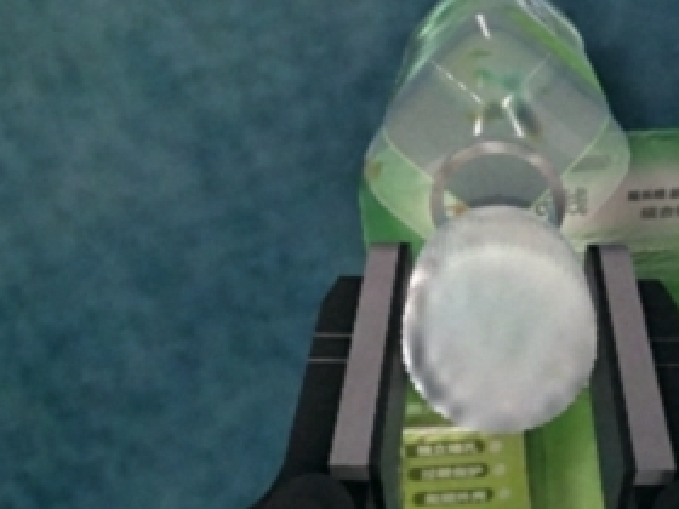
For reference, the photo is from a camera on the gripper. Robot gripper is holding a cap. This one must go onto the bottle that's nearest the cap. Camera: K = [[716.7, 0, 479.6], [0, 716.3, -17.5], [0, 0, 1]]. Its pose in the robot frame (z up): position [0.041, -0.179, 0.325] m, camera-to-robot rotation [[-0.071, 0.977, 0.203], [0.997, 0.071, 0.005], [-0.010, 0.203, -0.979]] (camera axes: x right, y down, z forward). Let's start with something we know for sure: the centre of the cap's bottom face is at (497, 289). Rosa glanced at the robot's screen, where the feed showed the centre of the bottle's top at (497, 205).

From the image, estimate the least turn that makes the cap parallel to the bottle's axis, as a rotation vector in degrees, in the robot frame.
[-1, 9, 0]
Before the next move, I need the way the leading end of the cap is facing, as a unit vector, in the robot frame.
[0.15, 0.01, -0.99]
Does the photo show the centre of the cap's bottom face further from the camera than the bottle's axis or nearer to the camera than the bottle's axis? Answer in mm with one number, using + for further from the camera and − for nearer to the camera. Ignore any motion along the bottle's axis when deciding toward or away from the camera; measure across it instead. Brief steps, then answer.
Leading end at (497, 289), bottle at (497, 205)
Gap along the axis ≈ 36.5 mm
Pushed straight on, it lands at (495, 192)
Its miss has a component of 12.6 px nearer to the camera
Scale that way ≈ 3.92 px/mm
Offset = 12.6 / 3.92 = 3.2 mm
Answer: -3.2
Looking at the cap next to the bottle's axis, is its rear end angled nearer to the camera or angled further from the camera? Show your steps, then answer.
If it were straight, the cap would be seen about 35° from end-on
It's seen about 26° from end-on
Its rear end leans 35 - 26 = 9° nearer to the camera, so its leading end points further from the camera
Answer: Nearer
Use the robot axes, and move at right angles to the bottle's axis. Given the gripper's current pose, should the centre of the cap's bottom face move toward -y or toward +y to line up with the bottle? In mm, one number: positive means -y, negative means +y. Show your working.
Move to the right ≈ 0.4 mm, along [-0.10, 1.00, 0.00]
Move further from the camera ≈ 3.2 mm, along [1.00, 0.10, 0.00]
y: 0.4 × 1.0 + 3.2 × 0.1 = 0.7 mm
Answer: -0.7
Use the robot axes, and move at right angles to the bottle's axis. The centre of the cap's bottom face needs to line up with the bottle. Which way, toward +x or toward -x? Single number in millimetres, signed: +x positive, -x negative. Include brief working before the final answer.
Move to the right ≈ 0.4 mm, along [-0.10, 1.00, 0.00]
Move further from the camera ≈ 3.2 mm, along [1.00, 0.10, 0.00]
x: 0.4 × -0.1 + 3.2 × 1.0 = 3.2 mm
Answer: 3.2
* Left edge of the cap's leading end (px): (411, 291)
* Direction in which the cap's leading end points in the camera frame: [0.01, -0.05, 1.00]
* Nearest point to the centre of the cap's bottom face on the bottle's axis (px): (500, 305)
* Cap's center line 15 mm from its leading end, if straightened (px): (499, 347)
